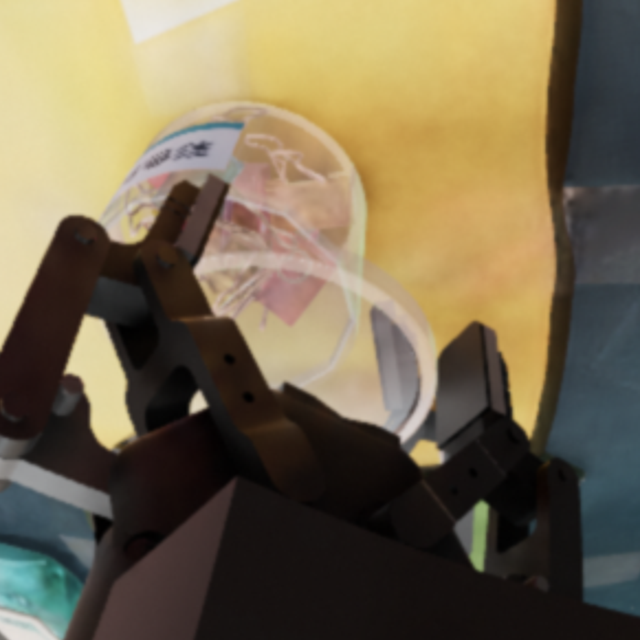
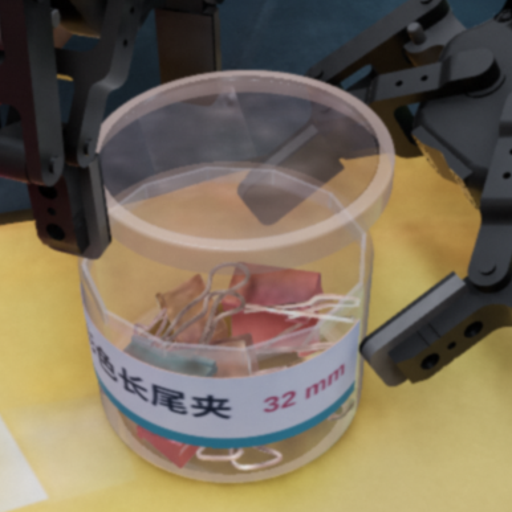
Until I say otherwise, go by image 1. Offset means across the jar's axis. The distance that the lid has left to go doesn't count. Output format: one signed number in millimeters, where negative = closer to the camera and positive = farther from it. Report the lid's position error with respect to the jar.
3.1
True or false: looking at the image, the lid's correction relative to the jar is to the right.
False
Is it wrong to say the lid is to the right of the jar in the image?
No
